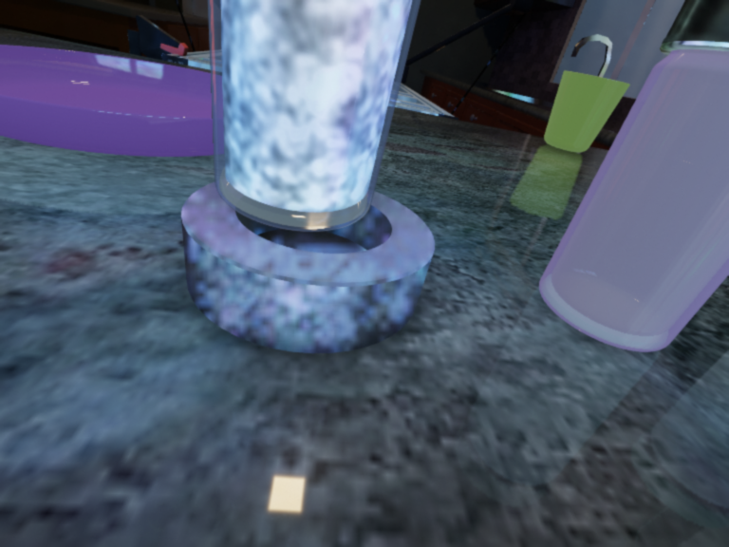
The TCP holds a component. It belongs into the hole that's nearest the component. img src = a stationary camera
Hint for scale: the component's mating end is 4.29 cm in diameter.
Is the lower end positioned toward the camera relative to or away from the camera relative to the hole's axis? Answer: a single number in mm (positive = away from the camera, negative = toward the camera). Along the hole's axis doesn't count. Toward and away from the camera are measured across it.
1.7
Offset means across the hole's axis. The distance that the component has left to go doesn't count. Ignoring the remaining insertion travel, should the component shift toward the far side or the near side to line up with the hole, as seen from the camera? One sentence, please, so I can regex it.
It should shift toward the near side.
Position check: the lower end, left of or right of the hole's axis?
Left
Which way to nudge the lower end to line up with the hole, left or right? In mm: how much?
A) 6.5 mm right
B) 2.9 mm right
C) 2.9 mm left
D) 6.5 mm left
A
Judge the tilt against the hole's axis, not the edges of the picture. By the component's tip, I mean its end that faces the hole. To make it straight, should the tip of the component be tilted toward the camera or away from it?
The tip should be tilted 5° toward the camera.
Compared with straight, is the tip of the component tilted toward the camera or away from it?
The tip is tilted 5° away from the camera.
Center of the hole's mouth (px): (316, 214)
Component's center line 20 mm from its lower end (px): (303, 124)
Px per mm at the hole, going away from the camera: 1.4
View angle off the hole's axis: 66°
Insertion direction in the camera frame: [-0.19, 0.83, 0.52]
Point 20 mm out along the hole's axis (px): (325, 144)
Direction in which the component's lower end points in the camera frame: [-0.21, 0.78, 0.59]
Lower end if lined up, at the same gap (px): (318, 201)
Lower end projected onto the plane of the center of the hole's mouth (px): (294, 209)
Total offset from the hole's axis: 6.7 mm
